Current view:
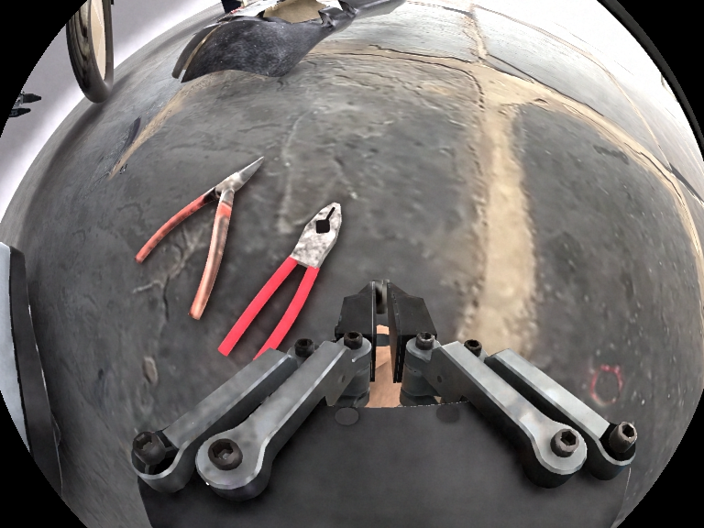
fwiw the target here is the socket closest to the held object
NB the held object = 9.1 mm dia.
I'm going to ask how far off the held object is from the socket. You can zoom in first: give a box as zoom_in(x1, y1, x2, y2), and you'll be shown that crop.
zoom_in(330, 260, 440, 370)
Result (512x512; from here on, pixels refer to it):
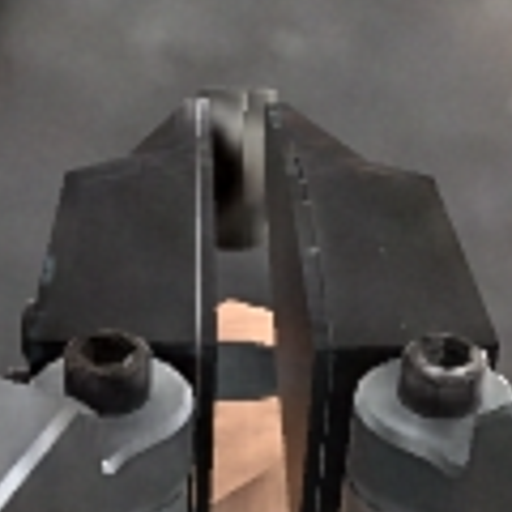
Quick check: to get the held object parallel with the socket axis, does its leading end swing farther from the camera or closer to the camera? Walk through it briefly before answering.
If it were straight, the held object would be seen about 72° from end-on
It's seen about 80° from end-on
Its tail end leans 80 - 72 = 8° farther from the camera, so its leading end points closer to the camera
Answer: Farther
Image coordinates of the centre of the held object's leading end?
(233, 243)
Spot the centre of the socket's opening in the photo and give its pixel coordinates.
(235, 369)
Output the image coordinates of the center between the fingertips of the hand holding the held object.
(234, 120)
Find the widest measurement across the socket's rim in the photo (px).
122
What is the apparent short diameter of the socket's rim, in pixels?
49
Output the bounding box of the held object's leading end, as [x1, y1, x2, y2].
[193, 237, 272, 250]
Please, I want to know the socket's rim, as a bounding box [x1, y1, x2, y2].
[174, 345, 296, 394]
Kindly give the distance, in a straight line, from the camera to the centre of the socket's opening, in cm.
14.7 cm
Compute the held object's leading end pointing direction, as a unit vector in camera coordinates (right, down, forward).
[0.00, 1.00, -0.02]
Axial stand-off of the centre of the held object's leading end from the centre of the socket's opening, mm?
16.9 mm
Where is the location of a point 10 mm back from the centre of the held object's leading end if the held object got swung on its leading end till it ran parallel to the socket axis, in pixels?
(234, 159)
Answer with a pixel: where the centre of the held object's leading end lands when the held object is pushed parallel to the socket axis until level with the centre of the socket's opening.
(229, 377)
